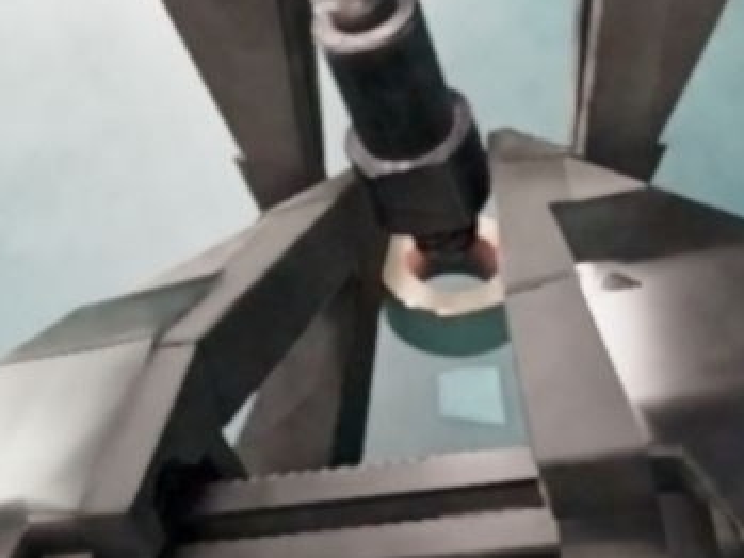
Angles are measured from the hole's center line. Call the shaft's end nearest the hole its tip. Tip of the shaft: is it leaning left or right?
Right.

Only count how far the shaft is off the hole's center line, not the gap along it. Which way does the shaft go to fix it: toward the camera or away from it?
Toward the camera, 3.5 mm.

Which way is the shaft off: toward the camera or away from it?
Away from the camera, 3.5 mm.

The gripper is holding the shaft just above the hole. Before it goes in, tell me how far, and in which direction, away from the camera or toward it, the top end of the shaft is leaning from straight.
12 degrees, toward the camera

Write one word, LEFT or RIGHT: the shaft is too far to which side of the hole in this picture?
LEFT

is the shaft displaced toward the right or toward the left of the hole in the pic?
toward the left

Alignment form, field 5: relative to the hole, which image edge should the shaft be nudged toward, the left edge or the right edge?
Right edge
